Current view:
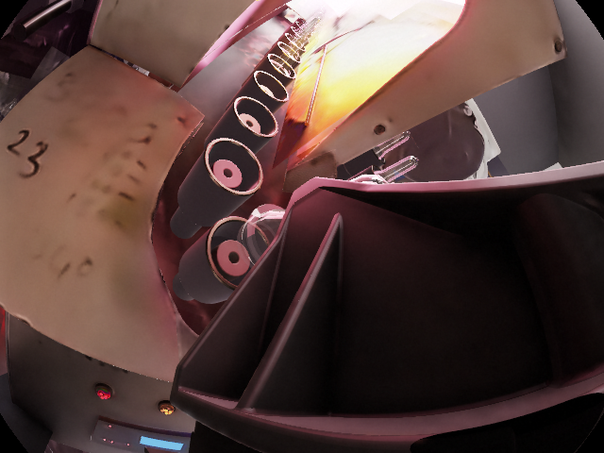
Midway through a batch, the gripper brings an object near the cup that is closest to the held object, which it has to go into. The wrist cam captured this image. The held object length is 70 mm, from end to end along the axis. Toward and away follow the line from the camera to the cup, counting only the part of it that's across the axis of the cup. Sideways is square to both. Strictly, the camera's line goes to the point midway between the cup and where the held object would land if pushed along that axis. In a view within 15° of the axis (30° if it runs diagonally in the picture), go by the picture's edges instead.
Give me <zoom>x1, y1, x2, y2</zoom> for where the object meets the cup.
<zoom>190, 190, 320, 320</zoom>
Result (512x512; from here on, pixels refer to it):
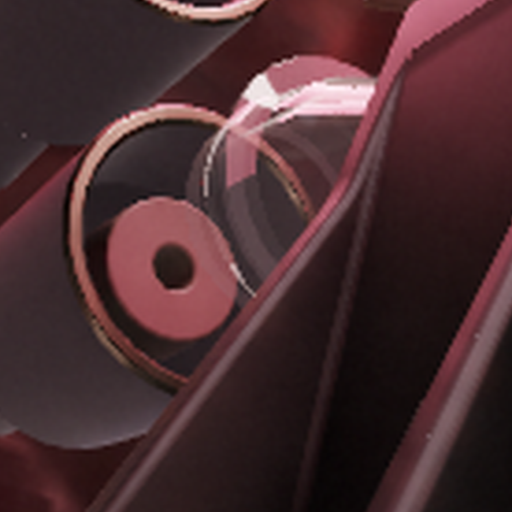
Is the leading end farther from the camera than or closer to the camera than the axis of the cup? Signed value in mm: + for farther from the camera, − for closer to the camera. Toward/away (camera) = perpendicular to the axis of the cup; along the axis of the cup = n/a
5.1
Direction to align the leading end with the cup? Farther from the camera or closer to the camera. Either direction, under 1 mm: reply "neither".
Closer
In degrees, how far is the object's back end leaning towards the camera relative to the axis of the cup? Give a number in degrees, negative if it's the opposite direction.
2
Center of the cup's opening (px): [209, 247]
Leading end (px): [274, 218]
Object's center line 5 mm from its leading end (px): [298, 208]
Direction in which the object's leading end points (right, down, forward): [-0.70, 0.30, 0.65]
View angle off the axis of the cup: 36°
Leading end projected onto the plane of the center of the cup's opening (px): [240, 237]
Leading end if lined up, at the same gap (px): [242, 228]
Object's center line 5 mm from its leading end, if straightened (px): [298, 204]
